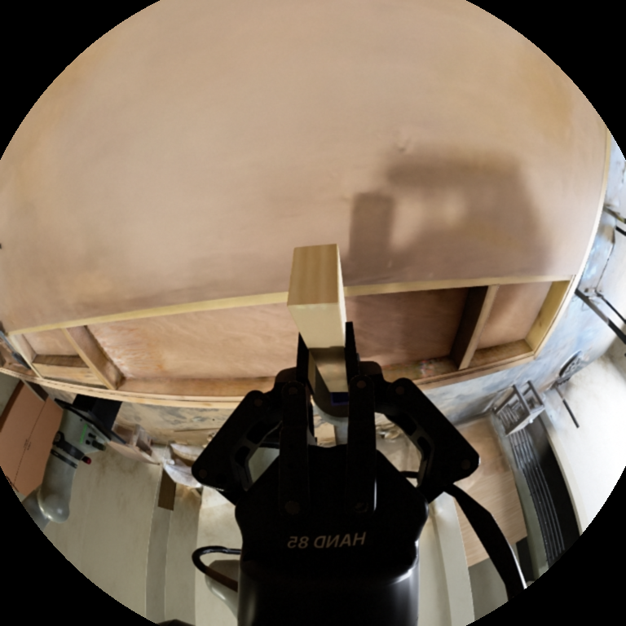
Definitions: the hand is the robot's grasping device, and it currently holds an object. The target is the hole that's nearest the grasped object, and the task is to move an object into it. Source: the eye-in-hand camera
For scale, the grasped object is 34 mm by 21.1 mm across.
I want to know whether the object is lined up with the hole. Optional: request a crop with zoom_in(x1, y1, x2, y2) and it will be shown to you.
zoom_in(290, 280, 470, 460)
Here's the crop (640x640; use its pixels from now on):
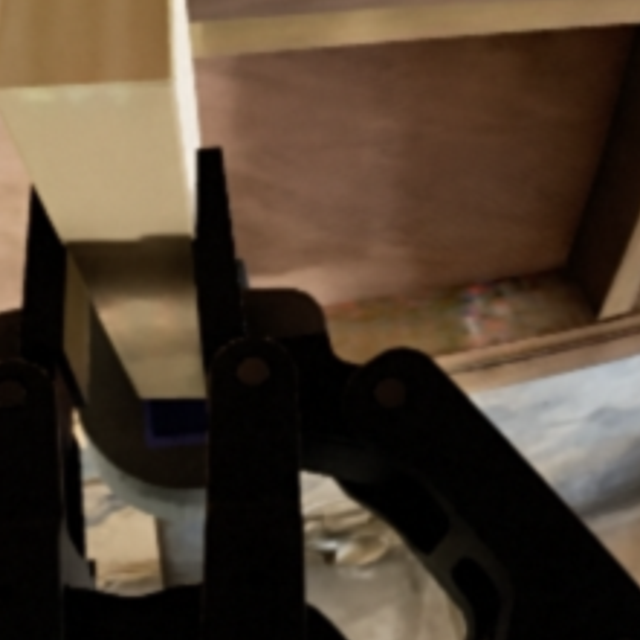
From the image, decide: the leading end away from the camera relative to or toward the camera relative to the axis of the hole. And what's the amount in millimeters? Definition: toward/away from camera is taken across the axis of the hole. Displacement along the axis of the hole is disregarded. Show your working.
Leading end at (176, 341), hole at (185, 378)
Gap along the axis ≈ 15.7 mm
Pushed straight in, it lands at (176, 361)
Its miss has a component of 17.0 px away from the camera
Scale that way ≈ 3.03 px/mm
Offset = 17.0 / 3.03 = 5.6 mm
Answer: away, 5.6 mm
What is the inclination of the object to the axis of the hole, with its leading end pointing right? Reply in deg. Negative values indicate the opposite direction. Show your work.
Leading end at (176, 341)
50 mm back along its center line: (163, 285)
If it were straight, that would be at (178, 258)
The difference has a component of 14.0 px left
At about 4.2 px/mm, that's 14.0 / 4.2 = 3.3 mm
Its tail end leans asin(3.3 / 50) = 4° that way, so its leading end points right
Answer: 4
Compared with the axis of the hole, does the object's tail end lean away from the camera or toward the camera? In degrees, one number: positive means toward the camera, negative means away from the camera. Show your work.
If it were straight, the object would be seen about 23° from end-on
It's seen about 16° from end-on
Its tail end leans 23 - 16 = 7° toward the camera, so its leading end points away from the camera
Answer: 7
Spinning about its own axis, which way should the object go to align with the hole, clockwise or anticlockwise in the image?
It should go anticlockwise.
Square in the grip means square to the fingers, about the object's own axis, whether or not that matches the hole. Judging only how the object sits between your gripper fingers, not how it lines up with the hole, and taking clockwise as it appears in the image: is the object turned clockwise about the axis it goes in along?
Yes
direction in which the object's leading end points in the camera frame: [0.17, 0.51, 0.85]
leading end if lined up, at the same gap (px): (186, 359)
